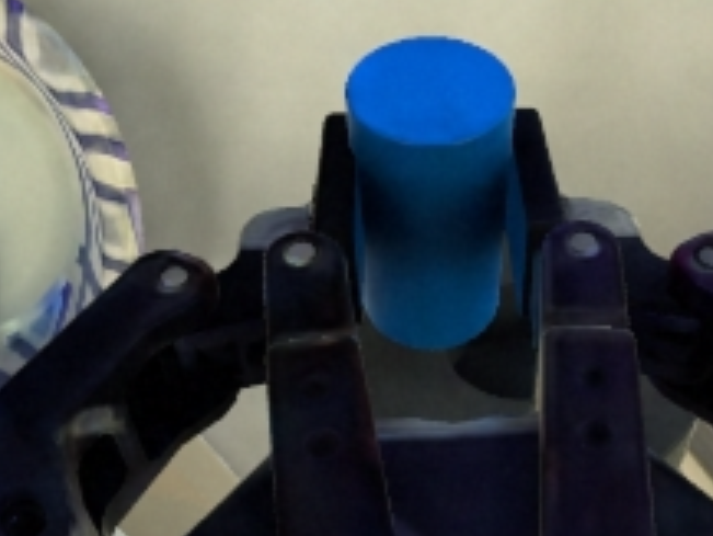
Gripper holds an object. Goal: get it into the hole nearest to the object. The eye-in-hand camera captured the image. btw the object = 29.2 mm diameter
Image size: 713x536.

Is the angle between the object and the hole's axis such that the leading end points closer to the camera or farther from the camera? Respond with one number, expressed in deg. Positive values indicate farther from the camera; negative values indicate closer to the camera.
5
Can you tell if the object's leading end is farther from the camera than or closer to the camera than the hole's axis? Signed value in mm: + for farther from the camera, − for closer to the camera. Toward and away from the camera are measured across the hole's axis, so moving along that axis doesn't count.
-1.4
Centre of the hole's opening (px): (519, 338)
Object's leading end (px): (431, 295)
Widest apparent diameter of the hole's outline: 152 px
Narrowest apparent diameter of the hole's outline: 116 px
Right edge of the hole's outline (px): (595, 338)
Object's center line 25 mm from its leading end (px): (430, 220)
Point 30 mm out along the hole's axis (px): (526, 250)
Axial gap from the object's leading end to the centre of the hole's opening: 16.5 mm
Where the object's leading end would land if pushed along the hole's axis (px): (432, 341)
